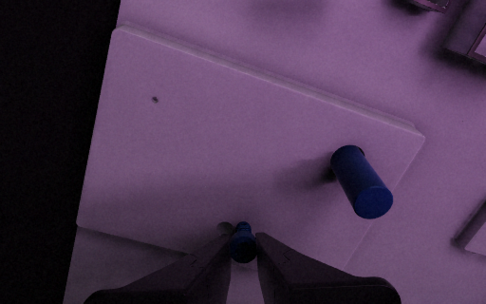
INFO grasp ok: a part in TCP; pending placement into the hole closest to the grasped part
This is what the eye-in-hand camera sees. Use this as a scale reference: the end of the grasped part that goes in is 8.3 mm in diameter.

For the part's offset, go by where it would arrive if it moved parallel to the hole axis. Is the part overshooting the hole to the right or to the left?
right
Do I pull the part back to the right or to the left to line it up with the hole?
left
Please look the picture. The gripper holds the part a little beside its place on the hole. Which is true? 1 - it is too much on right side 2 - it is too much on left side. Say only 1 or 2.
1
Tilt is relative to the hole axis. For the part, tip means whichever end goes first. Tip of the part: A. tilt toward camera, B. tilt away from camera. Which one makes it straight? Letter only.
A
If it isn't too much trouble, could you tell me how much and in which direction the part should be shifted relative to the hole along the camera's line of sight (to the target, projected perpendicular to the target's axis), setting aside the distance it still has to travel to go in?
2.2 mm away from the camera
